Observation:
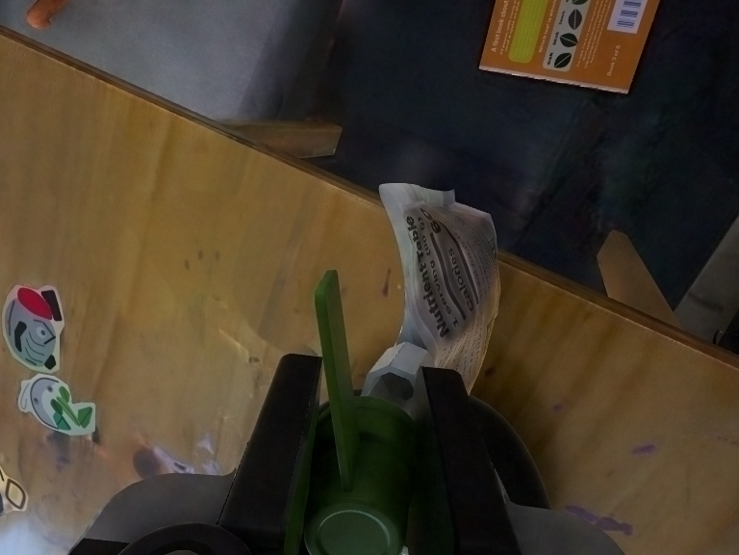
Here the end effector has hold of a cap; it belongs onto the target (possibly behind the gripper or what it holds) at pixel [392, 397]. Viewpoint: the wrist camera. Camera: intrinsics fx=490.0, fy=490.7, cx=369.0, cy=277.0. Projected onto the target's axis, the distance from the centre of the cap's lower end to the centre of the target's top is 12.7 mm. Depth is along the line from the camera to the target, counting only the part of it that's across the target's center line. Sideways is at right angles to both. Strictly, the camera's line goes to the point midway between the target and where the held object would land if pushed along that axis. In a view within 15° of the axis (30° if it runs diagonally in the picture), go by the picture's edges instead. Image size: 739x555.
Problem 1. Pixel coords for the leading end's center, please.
(366, 443)
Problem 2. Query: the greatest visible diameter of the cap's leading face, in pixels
111
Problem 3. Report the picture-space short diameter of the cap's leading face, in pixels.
94
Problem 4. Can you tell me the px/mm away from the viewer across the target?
4.7
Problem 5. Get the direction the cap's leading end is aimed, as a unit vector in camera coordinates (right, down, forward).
[0.09, -0.29, 0.95]
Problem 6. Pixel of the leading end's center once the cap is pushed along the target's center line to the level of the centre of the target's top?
(388, 406)
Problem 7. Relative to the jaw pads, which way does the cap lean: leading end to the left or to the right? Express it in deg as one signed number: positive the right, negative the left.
5
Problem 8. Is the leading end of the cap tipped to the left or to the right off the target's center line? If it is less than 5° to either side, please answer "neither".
left
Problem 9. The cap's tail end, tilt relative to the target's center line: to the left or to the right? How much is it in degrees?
13° right
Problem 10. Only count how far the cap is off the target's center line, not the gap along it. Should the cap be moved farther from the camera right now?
No
